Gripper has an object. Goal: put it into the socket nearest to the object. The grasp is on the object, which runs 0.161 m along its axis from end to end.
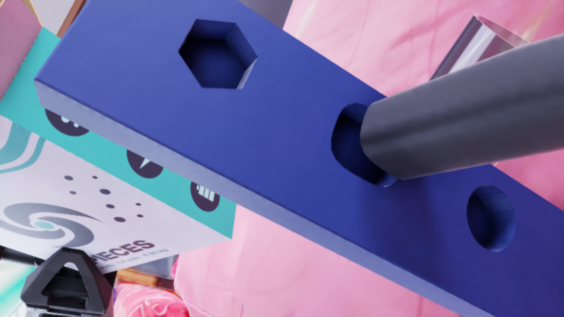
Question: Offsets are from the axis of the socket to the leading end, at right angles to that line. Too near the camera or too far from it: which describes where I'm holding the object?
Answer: Too far from it.
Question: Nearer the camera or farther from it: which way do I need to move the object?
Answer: Nearer the camera.
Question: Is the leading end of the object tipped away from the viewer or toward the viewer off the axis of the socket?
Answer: Toward
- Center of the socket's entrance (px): (370, 144)
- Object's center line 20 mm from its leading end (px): (442, 125)
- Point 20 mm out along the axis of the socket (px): (412, 128)
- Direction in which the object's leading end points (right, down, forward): [-0.54, 0.19, 0.82]
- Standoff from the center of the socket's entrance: 3.6 mm
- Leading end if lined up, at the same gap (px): (376, 141)
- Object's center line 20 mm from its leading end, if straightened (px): (434, 124)
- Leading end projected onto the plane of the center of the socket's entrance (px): (382, 144)
